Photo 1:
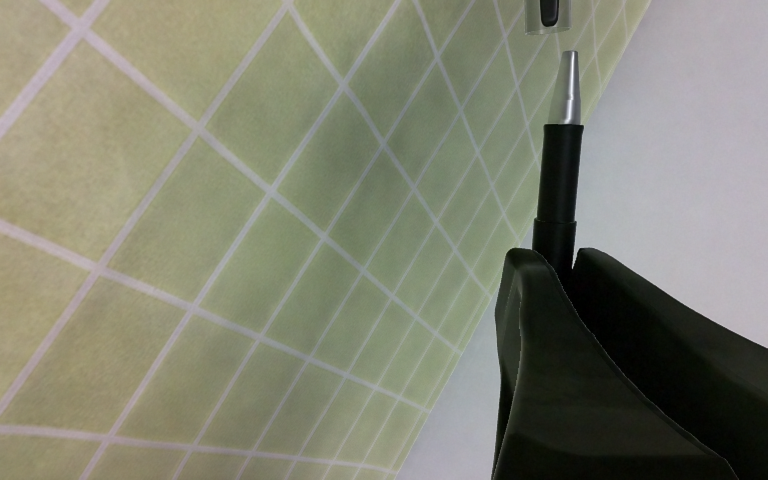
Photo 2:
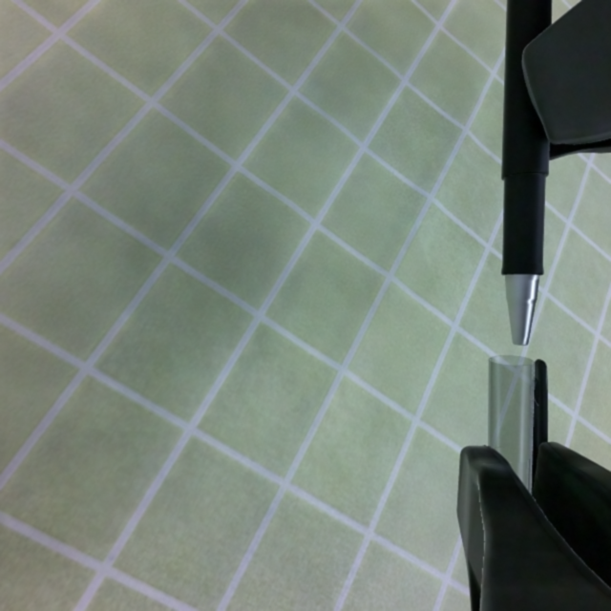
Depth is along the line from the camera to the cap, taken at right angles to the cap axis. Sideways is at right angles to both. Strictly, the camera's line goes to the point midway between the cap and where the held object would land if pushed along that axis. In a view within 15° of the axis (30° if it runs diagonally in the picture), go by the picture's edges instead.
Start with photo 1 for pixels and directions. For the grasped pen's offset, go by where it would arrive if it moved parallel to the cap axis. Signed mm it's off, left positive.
-4.5 mm
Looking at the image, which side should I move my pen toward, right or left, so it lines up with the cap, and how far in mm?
Left, 4.5 mm
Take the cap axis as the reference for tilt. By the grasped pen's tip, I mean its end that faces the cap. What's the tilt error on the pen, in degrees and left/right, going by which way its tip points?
5° right
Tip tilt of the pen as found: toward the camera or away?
As found, the tip is tilted 3° away from the camera.
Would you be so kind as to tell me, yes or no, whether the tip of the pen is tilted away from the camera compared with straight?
Yes
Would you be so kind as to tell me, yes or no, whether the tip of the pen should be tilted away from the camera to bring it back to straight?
No
